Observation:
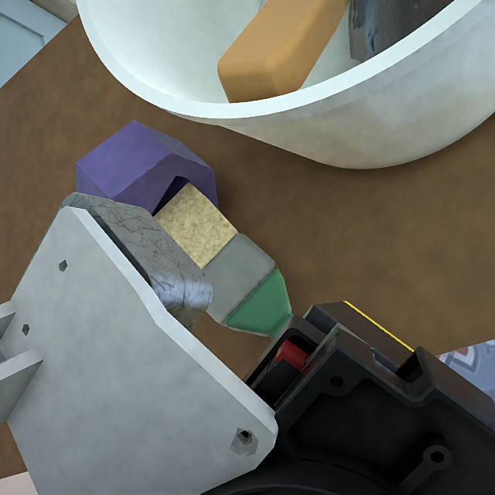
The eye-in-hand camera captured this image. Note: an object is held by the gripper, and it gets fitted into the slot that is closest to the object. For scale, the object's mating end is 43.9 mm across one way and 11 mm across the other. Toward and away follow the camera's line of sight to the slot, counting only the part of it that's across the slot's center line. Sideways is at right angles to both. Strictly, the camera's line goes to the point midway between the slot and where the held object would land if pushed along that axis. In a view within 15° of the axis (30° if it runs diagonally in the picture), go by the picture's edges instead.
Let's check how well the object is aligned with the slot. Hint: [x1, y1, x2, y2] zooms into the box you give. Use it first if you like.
[110, 130, 350, 370]
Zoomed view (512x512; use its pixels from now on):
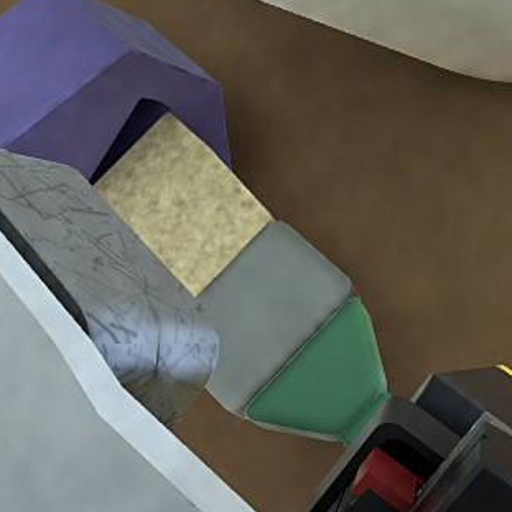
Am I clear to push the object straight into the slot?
Not yet. Roll the object 21 deg anticlockwise, as seen from its tail end. Then push it straight in.
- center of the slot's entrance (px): (112, 174)
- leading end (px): (112, 174)
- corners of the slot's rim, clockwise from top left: (141, 95), (173, 106), (85, 246), (50, 241)
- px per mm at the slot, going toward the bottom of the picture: 3.8
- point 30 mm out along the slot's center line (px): (181, 243)
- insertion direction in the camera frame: [-0.66, -0.61, 0.45]
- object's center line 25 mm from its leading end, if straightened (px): (169, 231)
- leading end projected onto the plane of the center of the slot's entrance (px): (111, 173)
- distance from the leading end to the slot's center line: 0.6 mm
